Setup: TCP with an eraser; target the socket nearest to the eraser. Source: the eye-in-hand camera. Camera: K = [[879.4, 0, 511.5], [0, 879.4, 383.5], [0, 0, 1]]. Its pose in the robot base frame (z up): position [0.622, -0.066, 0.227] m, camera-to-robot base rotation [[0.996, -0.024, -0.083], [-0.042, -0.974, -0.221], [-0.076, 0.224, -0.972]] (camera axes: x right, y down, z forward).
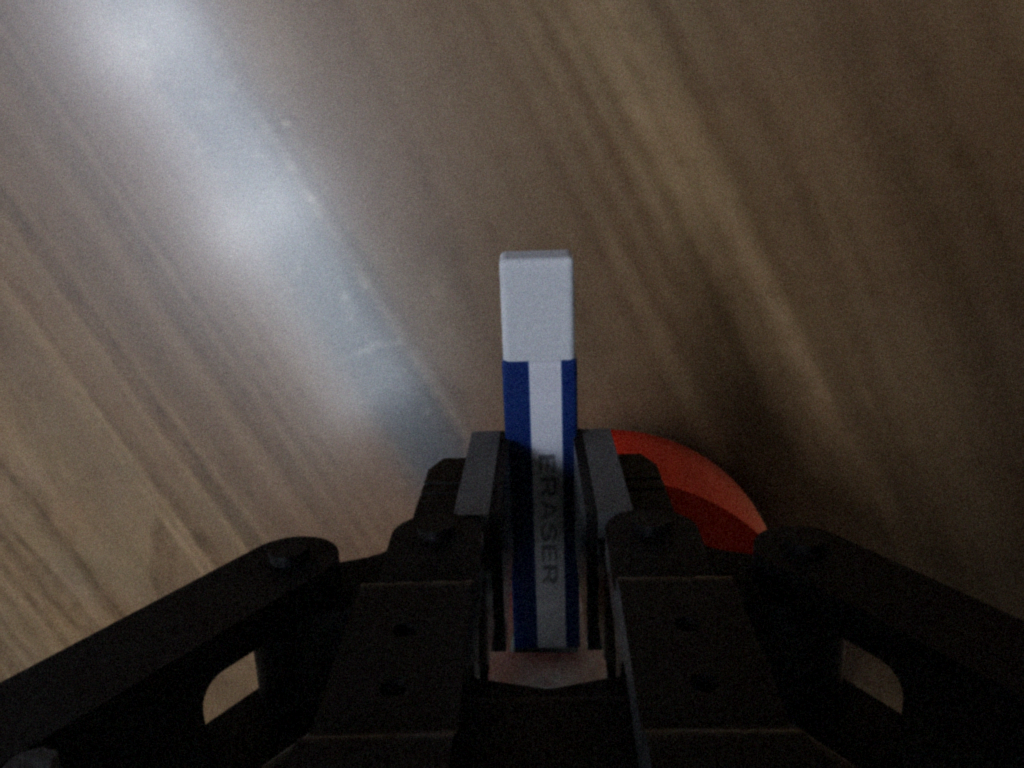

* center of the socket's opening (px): (544, 641)
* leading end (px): (546, 636)
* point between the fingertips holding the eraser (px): (543, 496)
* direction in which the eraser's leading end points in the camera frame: [0.04, 0.93, 0.37]
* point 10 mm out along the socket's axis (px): (543, 595)
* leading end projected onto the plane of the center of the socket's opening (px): (547, 652)
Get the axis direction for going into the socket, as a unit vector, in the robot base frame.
[0.00, -1.00, 0.00]
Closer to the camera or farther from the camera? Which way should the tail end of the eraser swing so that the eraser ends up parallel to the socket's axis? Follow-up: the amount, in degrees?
8.7° farther
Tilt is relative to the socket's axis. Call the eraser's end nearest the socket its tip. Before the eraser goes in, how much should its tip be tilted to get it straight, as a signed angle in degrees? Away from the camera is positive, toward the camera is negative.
-8.7°
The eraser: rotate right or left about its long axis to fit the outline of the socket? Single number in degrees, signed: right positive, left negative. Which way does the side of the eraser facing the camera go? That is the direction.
-3.7
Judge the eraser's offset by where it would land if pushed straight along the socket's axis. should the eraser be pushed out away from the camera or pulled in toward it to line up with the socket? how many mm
pushed out away from the camera, 4 mm
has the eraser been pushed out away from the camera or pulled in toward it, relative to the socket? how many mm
pulled in toward the camera, 4 mm
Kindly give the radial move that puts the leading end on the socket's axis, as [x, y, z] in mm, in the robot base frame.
[-0.6, 0.0, -4.1]
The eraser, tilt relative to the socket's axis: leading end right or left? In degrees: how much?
0.4° left
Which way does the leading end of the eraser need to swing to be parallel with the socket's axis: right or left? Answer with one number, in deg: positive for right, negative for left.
0.4
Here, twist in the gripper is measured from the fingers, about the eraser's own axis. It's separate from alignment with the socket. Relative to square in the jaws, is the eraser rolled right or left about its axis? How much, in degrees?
0.4° right
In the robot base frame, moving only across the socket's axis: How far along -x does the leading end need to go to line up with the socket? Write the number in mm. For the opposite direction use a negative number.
1
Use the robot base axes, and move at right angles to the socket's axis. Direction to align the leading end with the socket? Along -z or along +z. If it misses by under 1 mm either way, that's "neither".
-z
